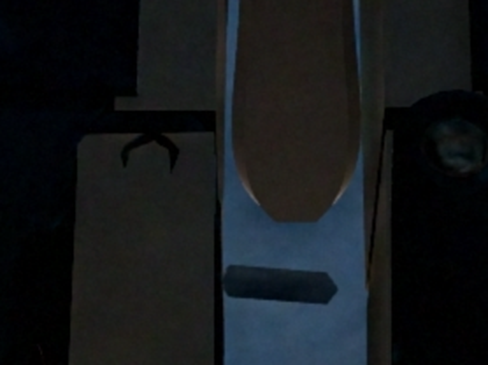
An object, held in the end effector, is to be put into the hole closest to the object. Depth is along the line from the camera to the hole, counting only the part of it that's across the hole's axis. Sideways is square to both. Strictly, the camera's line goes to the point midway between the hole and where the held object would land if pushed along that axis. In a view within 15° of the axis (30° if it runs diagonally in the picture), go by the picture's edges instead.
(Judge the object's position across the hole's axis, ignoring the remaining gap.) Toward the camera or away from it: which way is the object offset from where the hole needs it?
Toward

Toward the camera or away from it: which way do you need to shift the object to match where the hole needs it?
Away

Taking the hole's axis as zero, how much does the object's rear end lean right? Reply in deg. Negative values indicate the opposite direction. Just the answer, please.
-12.4

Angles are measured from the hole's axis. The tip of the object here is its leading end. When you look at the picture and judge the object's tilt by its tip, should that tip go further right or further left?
The tip should go further left.

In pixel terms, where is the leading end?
(295, 212)

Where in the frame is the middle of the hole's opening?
(278, 284)

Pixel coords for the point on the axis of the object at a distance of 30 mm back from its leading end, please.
(297, 52)

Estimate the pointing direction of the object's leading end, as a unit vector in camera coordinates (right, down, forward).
[-0.04, 0.60, 0.80]

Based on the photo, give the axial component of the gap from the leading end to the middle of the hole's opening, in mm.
24.0 mm

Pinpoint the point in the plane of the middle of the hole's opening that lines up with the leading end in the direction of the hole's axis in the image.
(249, 302)

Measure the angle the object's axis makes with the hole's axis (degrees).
12.5 degrees
